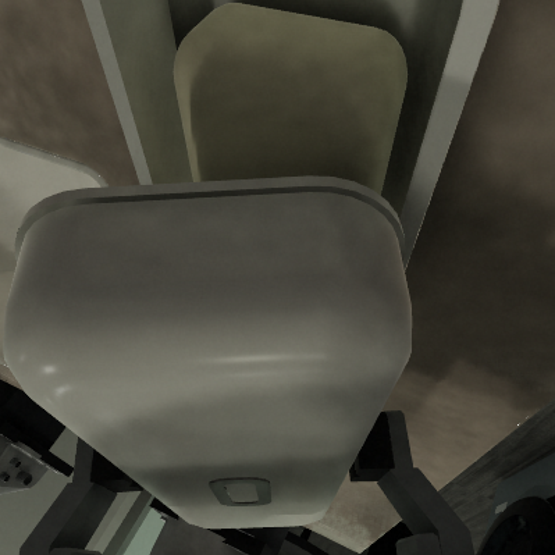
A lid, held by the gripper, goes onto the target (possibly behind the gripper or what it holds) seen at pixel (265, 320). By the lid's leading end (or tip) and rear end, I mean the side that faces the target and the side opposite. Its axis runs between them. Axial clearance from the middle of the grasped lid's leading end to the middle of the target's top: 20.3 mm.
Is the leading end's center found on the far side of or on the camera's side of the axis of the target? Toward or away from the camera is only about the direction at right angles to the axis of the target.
far side
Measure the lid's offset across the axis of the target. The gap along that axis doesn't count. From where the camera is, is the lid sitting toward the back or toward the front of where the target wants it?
back
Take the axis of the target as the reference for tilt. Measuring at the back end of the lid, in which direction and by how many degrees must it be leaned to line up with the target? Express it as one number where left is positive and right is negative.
+27°
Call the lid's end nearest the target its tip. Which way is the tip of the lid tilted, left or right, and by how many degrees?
Left, 27 degrees
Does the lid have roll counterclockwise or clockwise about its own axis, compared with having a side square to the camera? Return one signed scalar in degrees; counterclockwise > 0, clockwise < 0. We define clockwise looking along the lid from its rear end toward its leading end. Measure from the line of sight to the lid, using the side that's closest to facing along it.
5
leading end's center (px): (242, 405)
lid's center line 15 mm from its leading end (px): (242, 452)
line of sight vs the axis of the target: 57°
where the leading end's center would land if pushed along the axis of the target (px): (270, 355)
